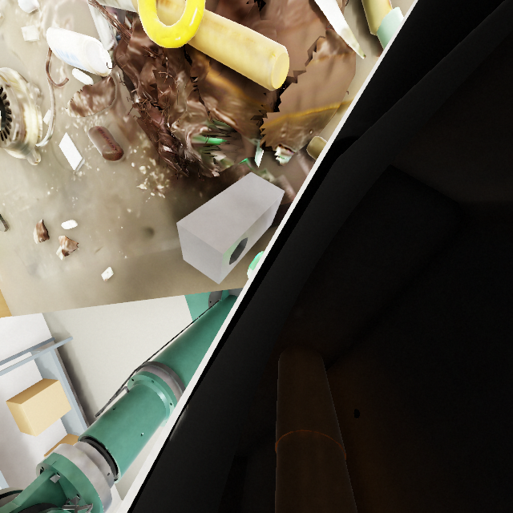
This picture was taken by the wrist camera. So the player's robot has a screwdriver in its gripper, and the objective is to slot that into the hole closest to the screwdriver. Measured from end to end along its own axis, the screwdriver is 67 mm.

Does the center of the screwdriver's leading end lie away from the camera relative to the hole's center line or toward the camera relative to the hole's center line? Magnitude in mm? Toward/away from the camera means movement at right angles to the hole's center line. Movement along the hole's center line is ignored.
Hard to tell from this view: probably between 7.0 mm toward and 6.0 mm away. I'd look again from closer, or from another side.
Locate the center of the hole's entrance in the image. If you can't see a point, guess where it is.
(238,251)
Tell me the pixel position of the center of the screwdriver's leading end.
(254,261)
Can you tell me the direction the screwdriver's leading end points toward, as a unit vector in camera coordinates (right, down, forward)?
[-0.81, -0.54, 0.22]
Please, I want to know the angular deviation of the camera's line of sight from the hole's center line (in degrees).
76 deg
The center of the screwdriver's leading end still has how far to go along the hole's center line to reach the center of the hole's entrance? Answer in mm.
14.2 mm
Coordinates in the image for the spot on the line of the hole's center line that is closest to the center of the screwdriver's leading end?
(254,261)
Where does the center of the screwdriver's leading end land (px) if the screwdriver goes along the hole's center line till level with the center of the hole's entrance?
(238,251)
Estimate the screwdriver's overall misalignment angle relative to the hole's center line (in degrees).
4 deg
